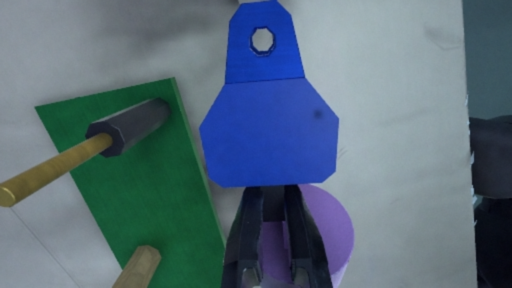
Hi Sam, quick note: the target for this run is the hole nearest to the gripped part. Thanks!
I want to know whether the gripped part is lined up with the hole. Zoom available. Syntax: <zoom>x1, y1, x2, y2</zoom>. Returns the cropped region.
<zoom>150, 58, 380, 288</zoom>
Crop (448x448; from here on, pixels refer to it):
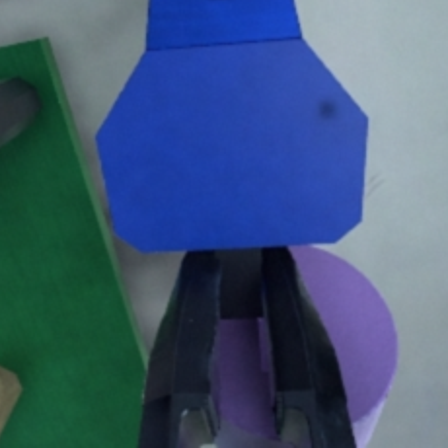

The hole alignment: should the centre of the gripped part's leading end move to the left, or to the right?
Right

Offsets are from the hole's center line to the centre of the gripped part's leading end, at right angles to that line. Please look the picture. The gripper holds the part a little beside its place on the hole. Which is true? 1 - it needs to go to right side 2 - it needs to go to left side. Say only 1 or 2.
1

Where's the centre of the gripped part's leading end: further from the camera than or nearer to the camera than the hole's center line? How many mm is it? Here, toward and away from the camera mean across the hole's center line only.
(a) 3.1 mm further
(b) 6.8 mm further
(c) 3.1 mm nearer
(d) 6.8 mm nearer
b

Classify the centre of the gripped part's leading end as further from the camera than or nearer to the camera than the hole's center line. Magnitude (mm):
6.8 mm further

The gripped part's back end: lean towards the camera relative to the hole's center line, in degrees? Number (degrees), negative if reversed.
-16

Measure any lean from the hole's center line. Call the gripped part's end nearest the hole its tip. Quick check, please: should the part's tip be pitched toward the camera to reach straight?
No

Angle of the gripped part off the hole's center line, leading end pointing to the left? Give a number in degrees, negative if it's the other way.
-1
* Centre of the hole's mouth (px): (285, 323)
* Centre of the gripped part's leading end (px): (241, 290)
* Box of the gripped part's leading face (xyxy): [220, 264, 264, 320]
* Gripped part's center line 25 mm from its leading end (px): (236, 217)
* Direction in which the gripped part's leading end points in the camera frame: [0.09, 0.90, 0.43]
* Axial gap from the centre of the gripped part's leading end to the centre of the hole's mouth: 6.8 mm
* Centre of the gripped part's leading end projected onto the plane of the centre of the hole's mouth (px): (241, 302)
